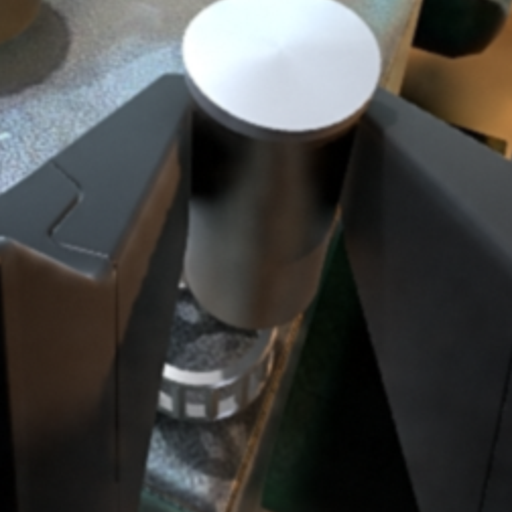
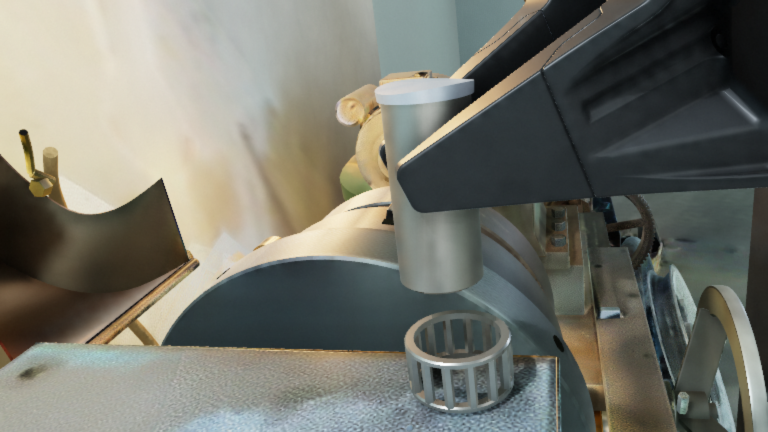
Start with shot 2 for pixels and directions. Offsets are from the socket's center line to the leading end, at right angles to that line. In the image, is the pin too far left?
Yes

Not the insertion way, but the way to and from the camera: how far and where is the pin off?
7.4 mm too far from the camera

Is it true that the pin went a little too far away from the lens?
Yes

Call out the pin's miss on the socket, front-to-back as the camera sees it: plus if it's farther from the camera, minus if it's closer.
+7.4 mm
